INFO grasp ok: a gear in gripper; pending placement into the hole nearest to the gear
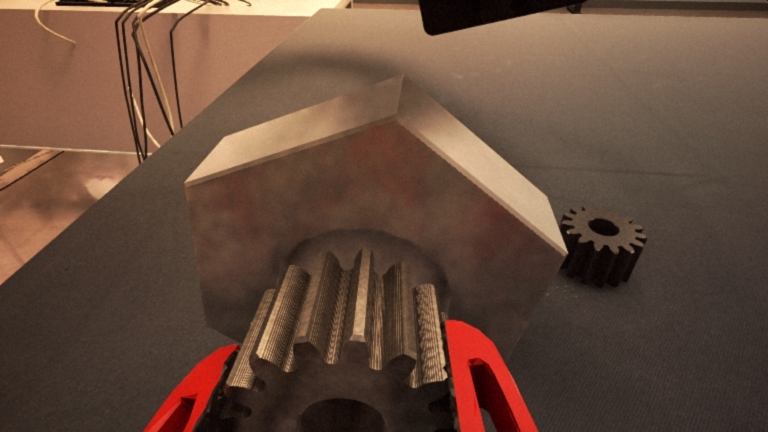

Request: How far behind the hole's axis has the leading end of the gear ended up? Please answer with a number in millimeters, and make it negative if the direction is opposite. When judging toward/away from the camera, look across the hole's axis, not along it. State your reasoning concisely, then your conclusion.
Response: Leading end at [353, 327], hole at [363, 295]
Gap along the axis ≈ 12.7 mm
Pushed straight in, it lands at [361, 285]
Its miss has a component of 9.7 px toward the viewer
Scale that way ≈ 2.75 px/mm
Offset = 9.7 / 2.75 = 3.5 mm
=> -3.5

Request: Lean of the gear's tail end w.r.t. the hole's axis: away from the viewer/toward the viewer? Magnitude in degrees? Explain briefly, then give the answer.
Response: Leading end at [353, 327]
20 mm back along its center line: [345, 402]
If it were straight, that would be at [337, 413]
The difference has a component of 9.9 px toward the viewer
At about 2.82 px/mm, that's 9.9 / 2.82 = 3.5 mm
Its tail end leans asin(3.5 / 20) = 10° that way, so its leading end points away from the viewer
=> toward, 10°
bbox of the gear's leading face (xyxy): [260, 247, 446, 392]
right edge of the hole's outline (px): [449, 311]
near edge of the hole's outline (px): [375, 228]
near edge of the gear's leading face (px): [367, 247]
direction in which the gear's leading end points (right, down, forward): [0.02, -0.46, 0.89]
